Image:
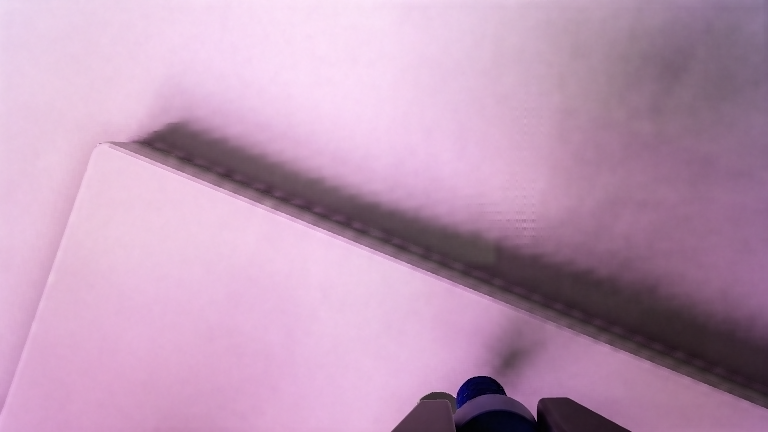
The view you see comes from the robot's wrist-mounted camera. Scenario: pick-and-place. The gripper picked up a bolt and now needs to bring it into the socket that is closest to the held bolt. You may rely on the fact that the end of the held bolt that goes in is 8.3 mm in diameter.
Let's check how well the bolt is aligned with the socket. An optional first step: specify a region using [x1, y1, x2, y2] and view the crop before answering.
[390, 202, 620, 432]
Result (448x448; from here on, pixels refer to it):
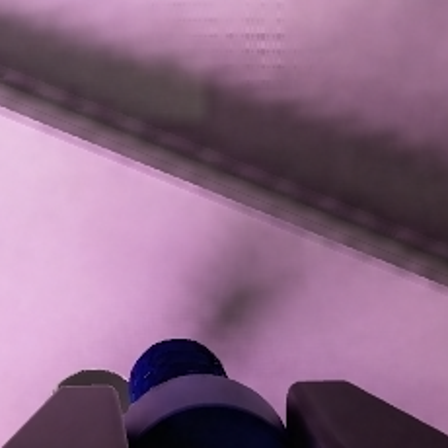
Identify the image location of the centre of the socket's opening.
[96, 420]
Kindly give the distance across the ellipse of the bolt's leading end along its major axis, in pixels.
100 px
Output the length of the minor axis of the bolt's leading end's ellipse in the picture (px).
97 px
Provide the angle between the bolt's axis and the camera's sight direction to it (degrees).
15 deg
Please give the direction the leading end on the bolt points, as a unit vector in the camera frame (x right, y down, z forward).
[0.05, -0.03, 1.00]
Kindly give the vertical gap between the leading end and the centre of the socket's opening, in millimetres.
6.7 mm
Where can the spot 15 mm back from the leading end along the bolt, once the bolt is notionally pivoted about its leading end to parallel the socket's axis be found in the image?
[181, 445]
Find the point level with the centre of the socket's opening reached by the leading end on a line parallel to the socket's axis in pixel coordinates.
[176, 362]
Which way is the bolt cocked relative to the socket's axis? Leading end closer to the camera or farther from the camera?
farther
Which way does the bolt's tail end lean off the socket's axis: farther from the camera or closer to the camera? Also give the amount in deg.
closer, 2 deg
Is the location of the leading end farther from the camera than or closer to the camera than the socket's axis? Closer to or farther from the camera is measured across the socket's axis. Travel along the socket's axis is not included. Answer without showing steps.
closer
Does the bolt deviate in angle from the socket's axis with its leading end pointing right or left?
left
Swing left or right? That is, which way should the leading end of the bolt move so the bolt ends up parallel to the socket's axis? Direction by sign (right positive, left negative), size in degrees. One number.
3
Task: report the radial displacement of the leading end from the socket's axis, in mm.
8.9 mm
